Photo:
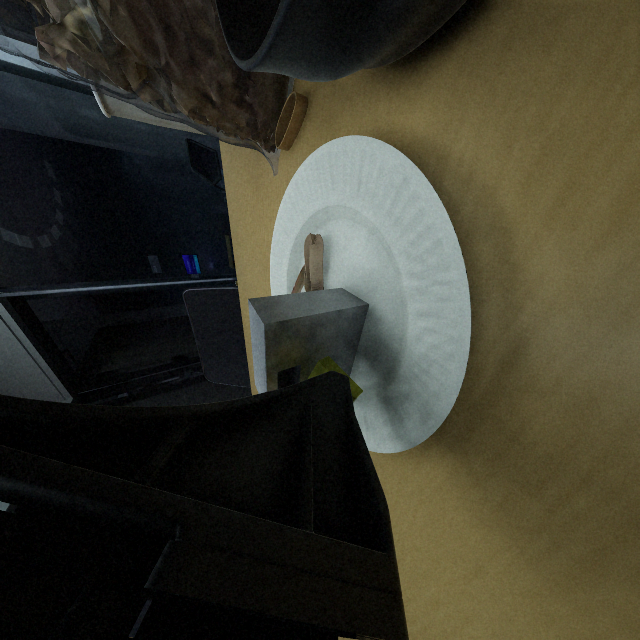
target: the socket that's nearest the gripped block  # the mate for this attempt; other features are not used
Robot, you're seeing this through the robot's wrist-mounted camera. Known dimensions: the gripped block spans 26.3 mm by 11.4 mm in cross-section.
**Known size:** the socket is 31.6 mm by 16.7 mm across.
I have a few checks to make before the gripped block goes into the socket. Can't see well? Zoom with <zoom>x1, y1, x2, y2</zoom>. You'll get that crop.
<zoom>250, 290, 380, 420</zoom>
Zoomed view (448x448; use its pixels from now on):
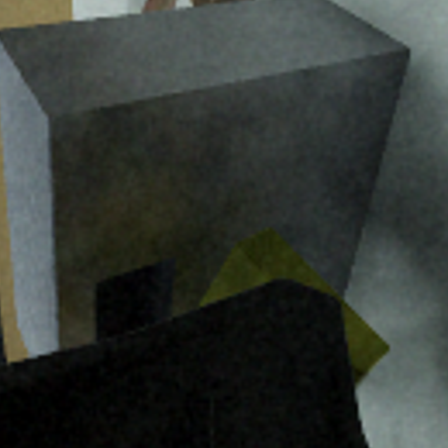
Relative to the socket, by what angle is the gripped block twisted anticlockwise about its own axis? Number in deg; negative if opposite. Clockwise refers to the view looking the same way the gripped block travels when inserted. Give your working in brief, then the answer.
Across its leading end, its midline runs from [202, 317] to [254, 232]
Matched to the socket, that would run from [212, 310] to [243, 238]
So it's rolled about 14° clockwise
Answer: -14
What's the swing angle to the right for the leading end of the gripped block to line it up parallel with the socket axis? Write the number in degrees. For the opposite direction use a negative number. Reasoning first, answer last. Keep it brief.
Leading end at [226, 276]
10 mm back along its center line: [260, 313]
If it were straight, that would be at [253, 311]
The difference has a component of 5.8 px to the right
At about 5.19 px/mm, that's 5.8 / 5.19 = 1.1 mm
Its back end leans asin(1.1 / 10) = 6° that way, so its leading end points to the left
Answer: 6
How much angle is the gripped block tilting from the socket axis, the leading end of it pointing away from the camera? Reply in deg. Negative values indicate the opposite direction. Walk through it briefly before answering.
If it were straight, the gripped block would be seen about 55° from end-on
It's seen about 74° from end-on
Its back end leans 74 - 55 = 19° further from the camera, so its leading end points nearer to the camera
Answer: -19
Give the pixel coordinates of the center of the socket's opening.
[134, 325]
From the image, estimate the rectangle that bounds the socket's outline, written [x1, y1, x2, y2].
[94, 256, 176, 391]
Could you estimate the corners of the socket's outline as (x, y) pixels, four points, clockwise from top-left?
[95, 282], [176, 256], [166, 361], [94, 391]
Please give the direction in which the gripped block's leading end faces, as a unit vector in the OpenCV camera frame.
[-0.66, -0.61, 0.43]
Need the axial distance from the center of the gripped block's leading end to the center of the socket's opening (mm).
4.9 mm
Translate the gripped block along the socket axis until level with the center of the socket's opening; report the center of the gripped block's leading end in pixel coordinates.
[215, 260]
